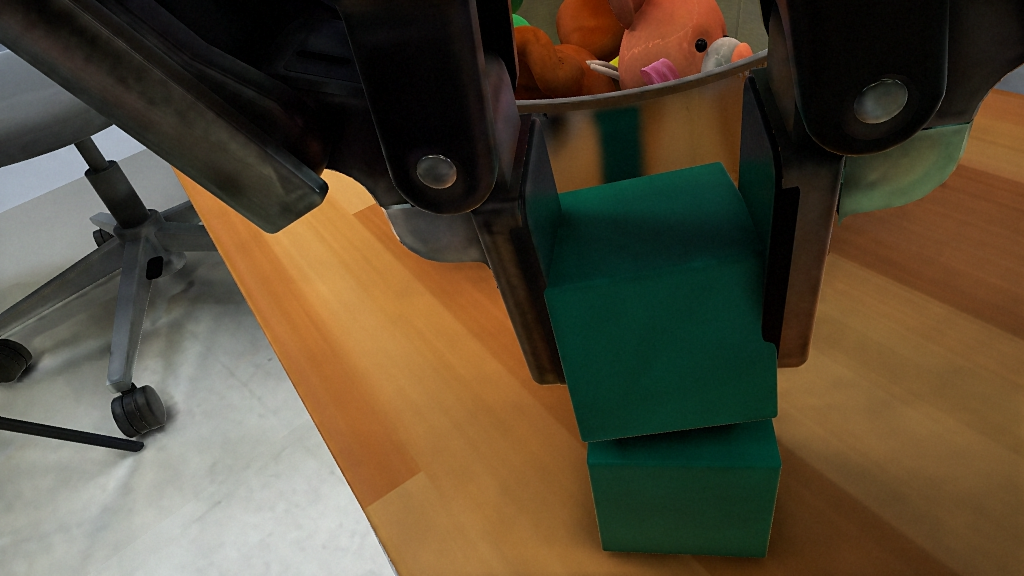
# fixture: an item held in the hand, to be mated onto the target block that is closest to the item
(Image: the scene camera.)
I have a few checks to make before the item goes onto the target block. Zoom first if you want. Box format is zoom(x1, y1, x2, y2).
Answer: zoom(440, 160, 850, 570)
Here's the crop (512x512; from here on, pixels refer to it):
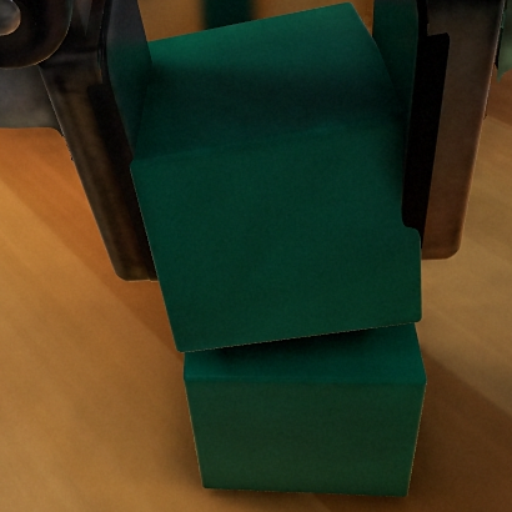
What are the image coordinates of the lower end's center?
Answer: (278, 260)
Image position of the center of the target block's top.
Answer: (294, 288)
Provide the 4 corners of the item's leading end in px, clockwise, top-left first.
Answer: (168, 212), (363, 181), (423, 324), (176, 356)
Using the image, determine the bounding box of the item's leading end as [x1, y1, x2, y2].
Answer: [168, 181, 423, 356]
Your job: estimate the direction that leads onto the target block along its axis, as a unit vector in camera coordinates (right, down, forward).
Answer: [0.18, 0.75, 0.63]
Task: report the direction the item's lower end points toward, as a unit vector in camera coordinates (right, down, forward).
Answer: [0.24, 0.82, 0.52]
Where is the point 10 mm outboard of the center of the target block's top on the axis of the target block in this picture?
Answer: (293, 237)
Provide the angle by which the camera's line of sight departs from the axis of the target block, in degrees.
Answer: 40 degrees
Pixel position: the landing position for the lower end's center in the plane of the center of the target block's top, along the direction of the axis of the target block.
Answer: (279, 279)
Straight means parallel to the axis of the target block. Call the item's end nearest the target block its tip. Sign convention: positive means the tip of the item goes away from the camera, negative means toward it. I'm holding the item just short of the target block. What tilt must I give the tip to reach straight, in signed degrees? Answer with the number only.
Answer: 6
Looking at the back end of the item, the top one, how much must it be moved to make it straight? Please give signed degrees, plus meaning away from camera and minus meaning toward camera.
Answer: -6°
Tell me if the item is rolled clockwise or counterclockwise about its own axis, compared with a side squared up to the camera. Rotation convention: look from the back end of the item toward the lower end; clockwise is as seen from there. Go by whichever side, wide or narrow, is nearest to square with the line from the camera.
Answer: counterclockwise
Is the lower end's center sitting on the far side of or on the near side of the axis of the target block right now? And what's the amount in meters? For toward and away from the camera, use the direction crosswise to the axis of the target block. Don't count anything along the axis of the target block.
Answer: far side, 0.0016 m
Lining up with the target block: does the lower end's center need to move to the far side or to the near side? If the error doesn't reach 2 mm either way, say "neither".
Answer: neither
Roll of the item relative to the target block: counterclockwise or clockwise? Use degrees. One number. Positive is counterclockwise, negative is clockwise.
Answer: 7
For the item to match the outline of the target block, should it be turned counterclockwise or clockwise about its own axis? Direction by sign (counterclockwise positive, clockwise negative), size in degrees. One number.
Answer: -7
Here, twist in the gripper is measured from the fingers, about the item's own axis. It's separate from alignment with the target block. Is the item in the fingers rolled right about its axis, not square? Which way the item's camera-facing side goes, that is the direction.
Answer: yes
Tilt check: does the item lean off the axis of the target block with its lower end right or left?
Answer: right
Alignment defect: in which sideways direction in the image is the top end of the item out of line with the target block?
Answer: Left
